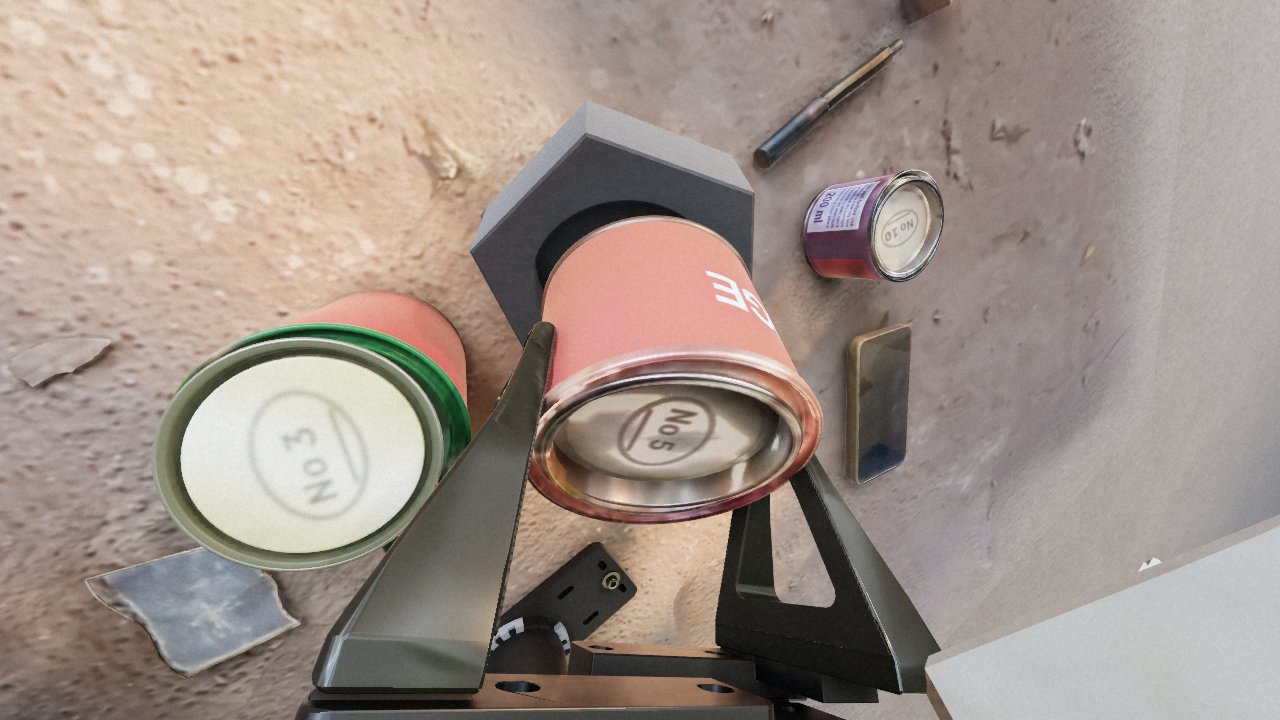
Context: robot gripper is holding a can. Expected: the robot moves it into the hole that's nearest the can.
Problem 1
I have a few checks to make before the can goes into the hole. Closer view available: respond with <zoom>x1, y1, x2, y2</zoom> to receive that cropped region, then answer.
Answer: <zoom>320, 0, 930, 610</zoom>
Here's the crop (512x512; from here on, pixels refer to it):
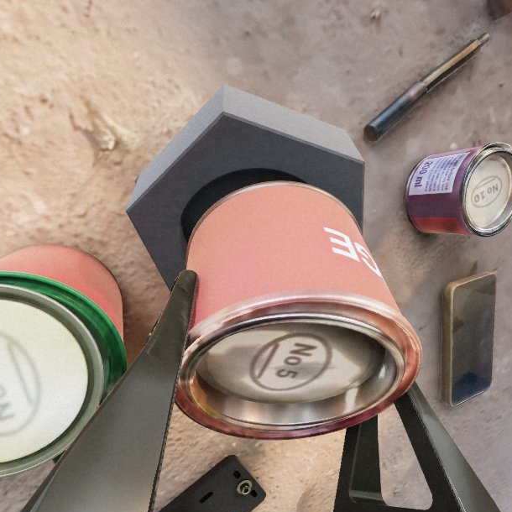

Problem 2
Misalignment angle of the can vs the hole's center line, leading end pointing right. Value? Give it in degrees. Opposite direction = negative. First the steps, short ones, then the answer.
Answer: Leading end at x=275, y=265
50 mm back along its center line: x=286, y=353
If it were straight, that would be at x=288, y=356
The difference has a component of 1.9 px left
At about 2.83 px/mm, that's 1.9 / 2.83 = 0.7 mm
Its tail end leans asin(0.7 / 50) = 1° that way, so its leading end points right
=> 1

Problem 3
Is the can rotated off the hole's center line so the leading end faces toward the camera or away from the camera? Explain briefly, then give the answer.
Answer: If it were straight, the can would be seen about 41° from end-on
It's seen about 38° from end-on
Its tail end leans 41 - 38 = 3° toward the camera, so its leading end points away from the camera
=> Away

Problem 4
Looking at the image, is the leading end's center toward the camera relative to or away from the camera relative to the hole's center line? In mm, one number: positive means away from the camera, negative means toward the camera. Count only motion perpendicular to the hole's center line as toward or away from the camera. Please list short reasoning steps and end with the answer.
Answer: Leading end at x=275, y=265, hole at x=256, y=243
Gap along the axis ≈ 34.3 mm
Pushed straight in, it lands at x=269, y=223
Its miss has a component of 19.0 px toward the camera
Scale that way ≈ 1.55 px/mm
Offset = 19.0 / 1.55 = 12.3 mm
=> -12.3
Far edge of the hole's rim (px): x=263, y=297
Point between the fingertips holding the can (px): x=291, y=314
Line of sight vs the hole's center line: 37°
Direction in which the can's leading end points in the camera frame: [-0.06, -0.69, 0.72]
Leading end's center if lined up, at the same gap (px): x=260, y=286
